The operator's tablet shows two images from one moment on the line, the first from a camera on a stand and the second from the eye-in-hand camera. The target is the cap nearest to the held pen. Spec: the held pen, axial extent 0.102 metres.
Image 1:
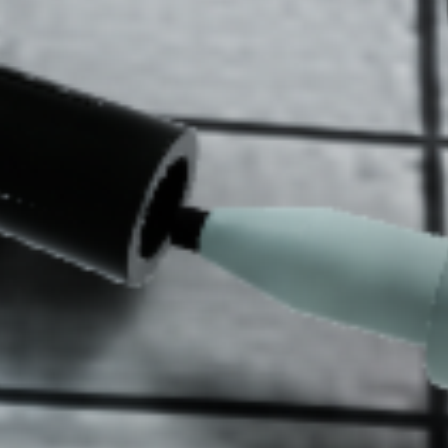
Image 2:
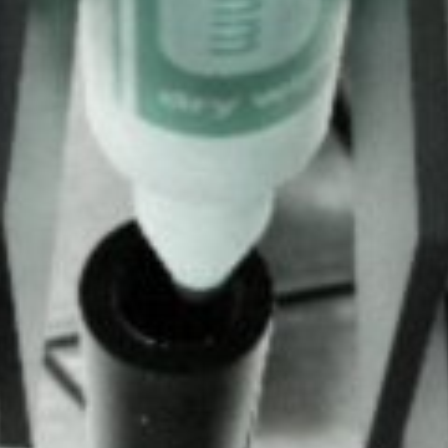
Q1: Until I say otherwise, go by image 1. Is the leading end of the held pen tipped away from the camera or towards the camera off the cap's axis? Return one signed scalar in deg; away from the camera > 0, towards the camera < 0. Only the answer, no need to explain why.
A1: +5
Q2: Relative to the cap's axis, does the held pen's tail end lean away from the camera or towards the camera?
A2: towards
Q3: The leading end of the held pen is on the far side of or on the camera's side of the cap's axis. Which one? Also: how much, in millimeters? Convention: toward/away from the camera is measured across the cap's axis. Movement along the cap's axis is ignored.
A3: 1.4 mm to the camera's side
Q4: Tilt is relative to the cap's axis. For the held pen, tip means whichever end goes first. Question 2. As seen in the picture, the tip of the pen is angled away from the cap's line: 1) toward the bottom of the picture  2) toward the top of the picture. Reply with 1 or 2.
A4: 1
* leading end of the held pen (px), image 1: (177, 225)
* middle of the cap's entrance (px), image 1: (163, 208)
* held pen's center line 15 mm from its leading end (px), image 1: (329, 265)
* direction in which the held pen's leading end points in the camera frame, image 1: [-0.91, -0.25, 0.34]
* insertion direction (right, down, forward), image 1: [-0.90, -0.35, 0.26]
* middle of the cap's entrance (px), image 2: (176, 290)
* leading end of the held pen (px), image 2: (198, 279)
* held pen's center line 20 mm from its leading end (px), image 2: (205, 153)
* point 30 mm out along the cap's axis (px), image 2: (190, 46)
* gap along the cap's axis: 2.2 mm
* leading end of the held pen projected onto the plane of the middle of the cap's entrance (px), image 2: (197, 294)
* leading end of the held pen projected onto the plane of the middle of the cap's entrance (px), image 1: (156, 217)
